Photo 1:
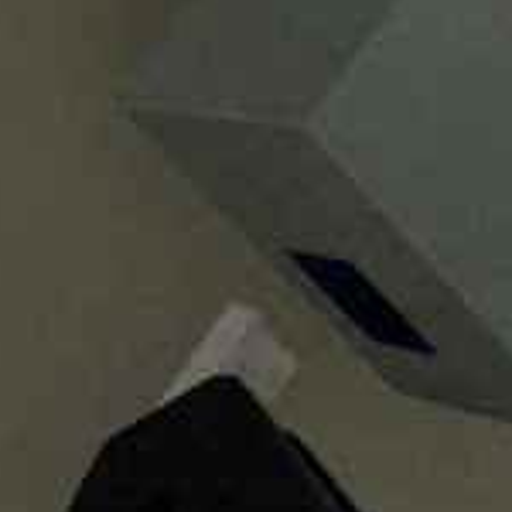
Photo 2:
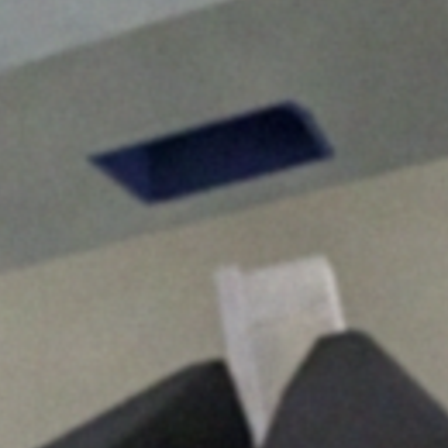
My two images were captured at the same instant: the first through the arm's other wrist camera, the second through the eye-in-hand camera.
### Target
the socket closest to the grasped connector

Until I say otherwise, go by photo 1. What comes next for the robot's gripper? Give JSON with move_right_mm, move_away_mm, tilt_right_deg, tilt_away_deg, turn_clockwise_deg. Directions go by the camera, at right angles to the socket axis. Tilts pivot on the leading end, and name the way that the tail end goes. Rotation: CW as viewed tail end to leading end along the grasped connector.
{"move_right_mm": 5.4, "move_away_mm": -8.7, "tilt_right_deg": -1, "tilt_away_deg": 1, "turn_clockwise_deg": -3}
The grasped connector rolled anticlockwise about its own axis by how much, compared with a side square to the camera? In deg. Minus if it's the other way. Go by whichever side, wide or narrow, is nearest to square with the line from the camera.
-35.4
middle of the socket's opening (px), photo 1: [362, 303]
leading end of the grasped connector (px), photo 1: [268, 329]
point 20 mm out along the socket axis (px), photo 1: [231, 486]
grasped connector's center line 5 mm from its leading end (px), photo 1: [237, 373]
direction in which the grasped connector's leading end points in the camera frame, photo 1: [0.54, -0.78, 0.32]
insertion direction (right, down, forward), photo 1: [0.56, -0.77, 0.31]
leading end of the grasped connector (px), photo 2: [273, 265]
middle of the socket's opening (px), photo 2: [217, 157]
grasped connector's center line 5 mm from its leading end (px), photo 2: [286, 332]
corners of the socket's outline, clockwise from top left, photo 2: [96, 157], [293, 102], [327, 157], [153, 203]
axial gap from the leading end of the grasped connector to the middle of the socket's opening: 4.8 mm
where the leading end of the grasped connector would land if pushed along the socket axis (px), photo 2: [261, 203]
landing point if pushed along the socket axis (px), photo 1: [297, 289]
